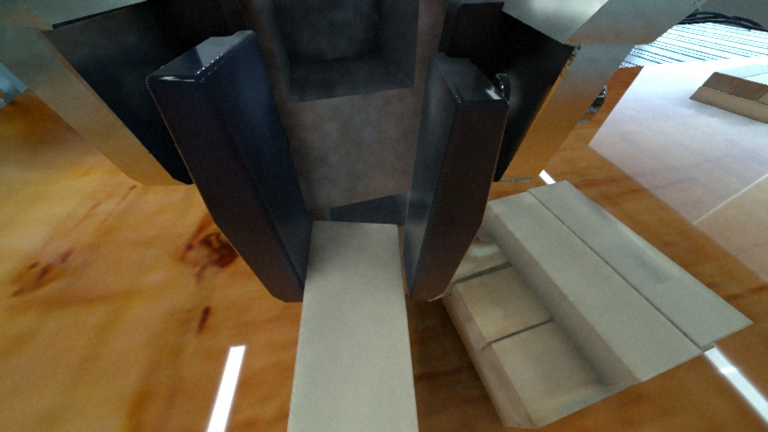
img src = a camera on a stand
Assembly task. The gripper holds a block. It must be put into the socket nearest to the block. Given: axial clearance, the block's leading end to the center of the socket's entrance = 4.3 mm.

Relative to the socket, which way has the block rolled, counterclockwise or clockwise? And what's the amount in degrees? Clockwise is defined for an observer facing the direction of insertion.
11.0° clockwise
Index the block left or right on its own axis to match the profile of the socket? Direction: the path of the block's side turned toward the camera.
left
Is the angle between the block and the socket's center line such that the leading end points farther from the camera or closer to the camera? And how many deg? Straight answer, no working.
9.0° closer
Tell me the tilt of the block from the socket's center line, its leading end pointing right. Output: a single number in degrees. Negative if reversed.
+13.2
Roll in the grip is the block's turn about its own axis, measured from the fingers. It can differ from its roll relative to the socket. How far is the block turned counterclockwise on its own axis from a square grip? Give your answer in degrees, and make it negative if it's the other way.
-10.5
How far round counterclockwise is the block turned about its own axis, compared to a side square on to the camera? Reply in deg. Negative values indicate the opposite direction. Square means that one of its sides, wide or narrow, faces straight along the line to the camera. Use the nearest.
-4.8
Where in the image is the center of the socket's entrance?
(368, 218)
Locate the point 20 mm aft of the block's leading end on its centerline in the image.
(353, 301)
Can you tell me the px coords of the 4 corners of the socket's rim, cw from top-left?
(323, 209), (407, 191), (405, 225), (334, 241)
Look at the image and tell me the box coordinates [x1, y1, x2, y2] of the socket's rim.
[323, 191, 407, 241]
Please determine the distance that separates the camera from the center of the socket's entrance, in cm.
7.5 cm
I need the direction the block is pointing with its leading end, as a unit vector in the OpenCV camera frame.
[-0.06, -0.84, 0.53]
